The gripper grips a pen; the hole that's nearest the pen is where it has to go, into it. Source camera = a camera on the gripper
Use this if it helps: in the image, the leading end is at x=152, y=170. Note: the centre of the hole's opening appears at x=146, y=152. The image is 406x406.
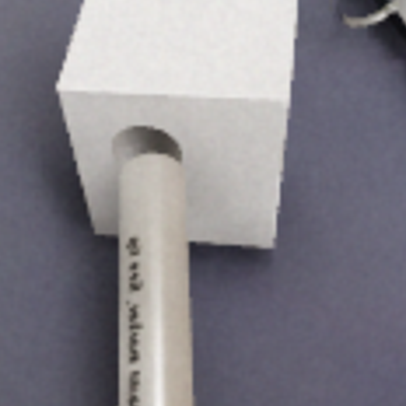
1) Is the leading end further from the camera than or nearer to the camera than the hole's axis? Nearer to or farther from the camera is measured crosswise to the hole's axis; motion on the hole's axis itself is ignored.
nearer
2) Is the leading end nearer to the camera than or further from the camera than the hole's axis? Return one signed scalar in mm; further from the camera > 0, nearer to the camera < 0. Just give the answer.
-2.2
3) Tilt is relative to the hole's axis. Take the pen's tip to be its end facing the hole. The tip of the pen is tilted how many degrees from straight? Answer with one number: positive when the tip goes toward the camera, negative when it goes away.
+3°
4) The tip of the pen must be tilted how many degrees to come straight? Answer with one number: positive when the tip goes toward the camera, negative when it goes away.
-3°
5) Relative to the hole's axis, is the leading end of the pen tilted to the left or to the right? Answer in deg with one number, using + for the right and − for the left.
-10
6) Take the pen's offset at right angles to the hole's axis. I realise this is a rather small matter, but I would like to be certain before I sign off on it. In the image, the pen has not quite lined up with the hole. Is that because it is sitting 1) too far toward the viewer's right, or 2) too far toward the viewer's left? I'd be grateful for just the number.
1
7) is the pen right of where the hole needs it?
yes
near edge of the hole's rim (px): x=151, y=127
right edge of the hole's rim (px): x=181, y=160
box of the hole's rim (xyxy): [110, 126, 182, 177]
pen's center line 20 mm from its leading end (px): x=154, y=274
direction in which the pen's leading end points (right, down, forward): [-0.01, -0.90, 0.44]
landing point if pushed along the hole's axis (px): x=157, y=146
